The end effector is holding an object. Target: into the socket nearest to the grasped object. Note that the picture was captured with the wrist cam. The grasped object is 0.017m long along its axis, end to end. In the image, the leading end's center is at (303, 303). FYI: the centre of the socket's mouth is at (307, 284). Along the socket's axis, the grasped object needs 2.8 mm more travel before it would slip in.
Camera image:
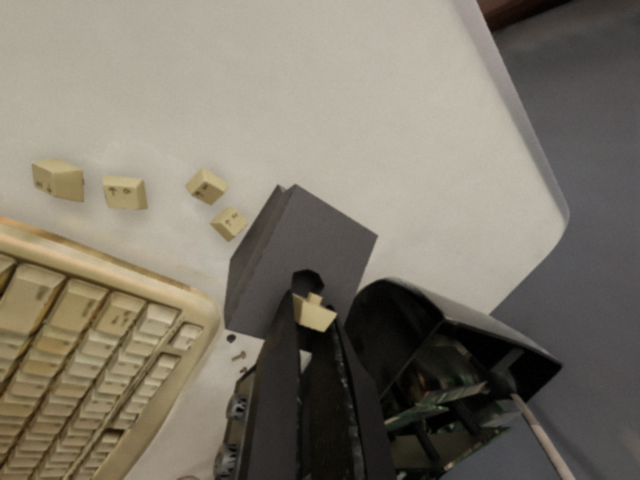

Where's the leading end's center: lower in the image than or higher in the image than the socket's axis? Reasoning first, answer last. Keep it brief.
Leading end at (303, 303), socket at (307, 284)
Gap along the axis ≈ 2.8 mm
Pushed straight in, it lands at (301, 302)
Its miss has a component of 16.7 px toward the bottom of the picture
Scale that way ≈ 2.04 px/mm
Offset = 16.7 / 2.04 = 8.2 mm
Final answer: Lower
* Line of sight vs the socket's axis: 25 degrees
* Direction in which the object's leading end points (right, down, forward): [-0.44, 0.01, 0.90]
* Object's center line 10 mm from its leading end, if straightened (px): (311, 310)
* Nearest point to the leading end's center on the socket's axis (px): (309, 285)
